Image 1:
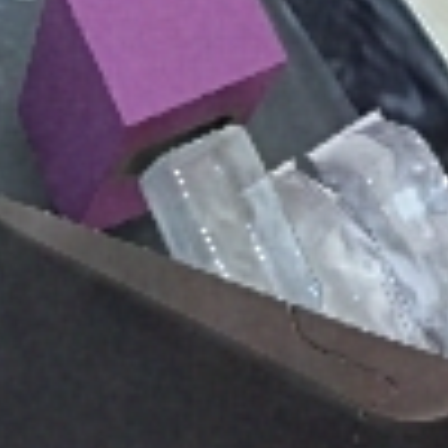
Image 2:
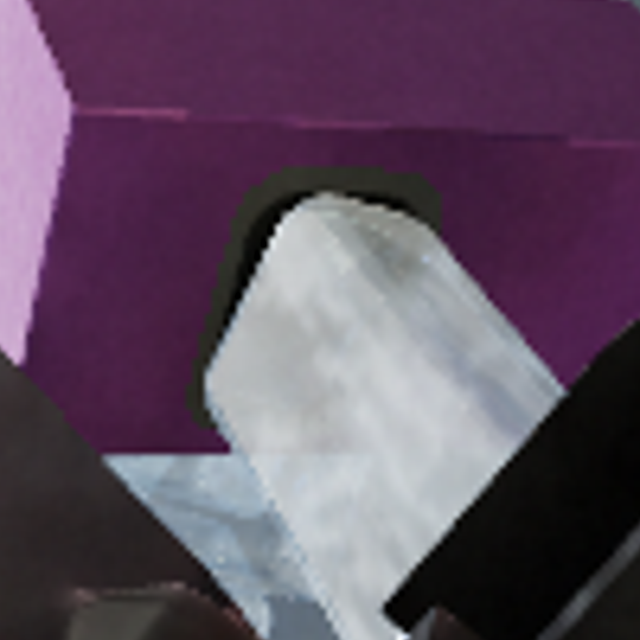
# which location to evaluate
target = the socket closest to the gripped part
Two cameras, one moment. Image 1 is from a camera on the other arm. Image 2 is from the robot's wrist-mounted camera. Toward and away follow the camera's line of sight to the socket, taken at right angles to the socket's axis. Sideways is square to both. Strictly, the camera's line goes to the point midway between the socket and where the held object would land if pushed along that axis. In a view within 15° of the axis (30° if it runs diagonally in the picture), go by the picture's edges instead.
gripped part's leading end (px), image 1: (189, 150)
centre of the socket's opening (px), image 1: (178, 146)
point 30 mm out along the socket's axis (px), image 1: (216, 237)
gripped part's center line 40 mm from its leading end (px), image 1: (246, 271)
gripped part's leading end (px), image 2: (311, 309)
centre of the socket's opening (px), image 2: (313, 307)
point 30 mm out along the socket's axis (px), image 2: (394, 452)
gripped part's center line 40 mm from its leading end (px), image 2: (441, 496)
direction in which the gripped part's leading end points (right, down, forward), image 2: [-0.36, -0.55, 0.75]
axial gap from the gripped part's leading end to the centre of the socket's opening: 0.31 cm
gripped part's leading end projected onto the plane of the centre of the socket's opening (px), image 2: (303, 295)
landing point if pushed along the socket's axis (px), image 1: (184, 141)
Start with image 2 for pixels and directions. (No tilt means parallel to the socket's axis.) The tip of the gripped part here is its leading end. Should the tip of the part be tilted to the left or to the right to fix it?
The tip should be tilted to the right.
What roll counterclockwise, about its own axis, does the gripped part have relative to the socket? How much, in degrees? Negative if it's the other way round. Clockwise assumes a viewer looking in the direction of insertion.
-13
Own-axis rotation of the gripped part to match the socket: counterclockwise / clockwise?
counterclockwise
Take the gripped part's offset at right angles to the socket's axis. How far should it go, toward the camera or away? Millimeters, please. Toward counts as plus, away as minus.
-2.7 mm
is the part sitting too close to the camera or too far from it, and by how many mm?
too close to the camera, 2.7 mm
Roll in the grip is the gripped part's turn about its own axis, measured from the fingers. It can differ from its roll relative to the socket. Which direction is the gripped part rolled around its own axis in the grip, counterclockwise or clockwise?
counterclockwise
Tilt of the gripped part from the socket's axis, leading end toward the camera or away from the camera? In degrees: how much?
away, 2°
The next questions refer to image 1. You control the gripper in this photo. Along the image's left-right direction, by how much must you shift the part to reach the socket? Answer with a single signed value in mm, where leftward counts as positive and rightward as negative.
+2.5 mm
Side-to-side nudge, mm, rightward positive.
-2.5 mm
